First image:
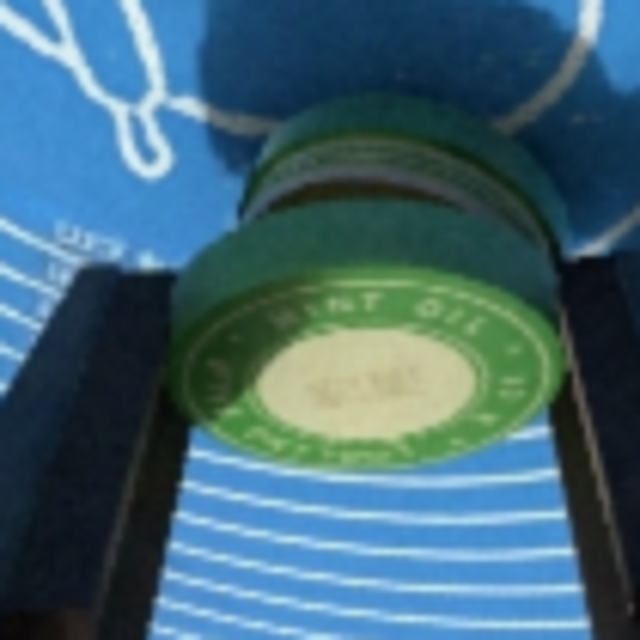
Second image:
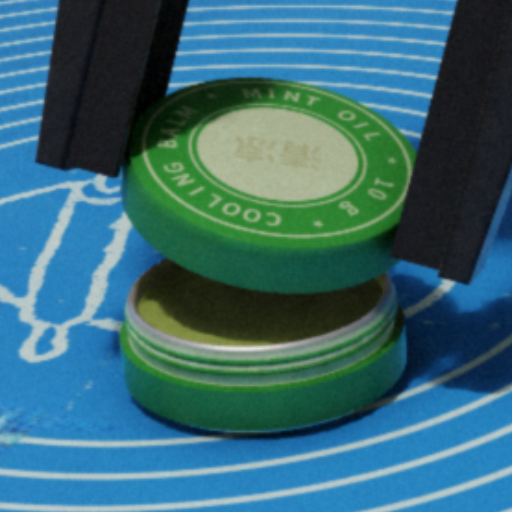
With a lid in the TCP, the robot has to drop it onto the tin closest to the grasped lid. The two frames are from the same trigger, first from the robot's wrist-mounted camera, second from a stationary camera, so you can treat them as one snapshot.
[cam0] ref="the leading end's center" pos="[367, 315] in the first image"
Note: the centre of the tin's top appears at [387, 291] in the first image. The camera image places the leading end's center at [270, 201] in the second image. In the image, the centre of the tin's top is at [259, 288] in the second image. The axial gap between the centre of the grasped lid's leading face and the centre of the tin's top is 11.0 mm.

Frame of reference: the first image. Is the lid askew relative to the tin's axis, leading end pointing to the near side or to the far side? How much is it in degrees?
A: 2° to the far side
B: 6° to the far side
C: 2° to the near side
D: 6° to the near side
D

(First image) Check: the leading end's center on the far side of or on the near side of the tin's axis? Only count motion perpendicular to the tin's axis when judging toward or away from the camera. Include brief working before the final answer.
The first image: leading end at [367, 315], tin at [387, 291]
The second image: leading end at [270, 201], tin at [259, 288]
Let g be the gap along the axis, d the offset away from the first image's camera, and s the offset to the right in the first image
s ≈ -1.5 mm
In the first image it looks 3.2 mm out along the axis: 0.77 g + 0.64 d = 3.2
In the second image it looks 13.3 mm out along the axis: 0.9 g - 0.37 d - 0.21 s = 13.3
Solving: g = 11.0 mm, d = -8.3 mm
Answer: Near side

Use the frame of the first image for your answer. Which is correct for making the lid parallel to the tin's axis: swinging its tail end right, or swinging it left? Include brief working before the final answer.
Leading end at [367, 315]
10 mm back along its center line: [367, 395]
If it were straight, that would be at [345, 385]
The difference has a component of 23.5 px right
At about 8.93 px/mm, that's 23.5 / 8.93 = 2.6 mm
Its tail end leans asin(2.6 / 10) = 15° that way, so its leading end points left
Answer: Left
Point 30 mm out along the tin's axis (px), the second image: [246, 104]
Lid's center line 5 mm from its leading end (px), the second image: [274, 174]
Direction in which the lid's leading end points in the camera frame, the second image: [-0.15, 0.78, 0.60]
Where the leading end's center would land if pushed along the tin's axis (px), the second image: [274, 265]
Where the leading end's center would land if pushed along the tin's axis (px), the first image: [388, 246]
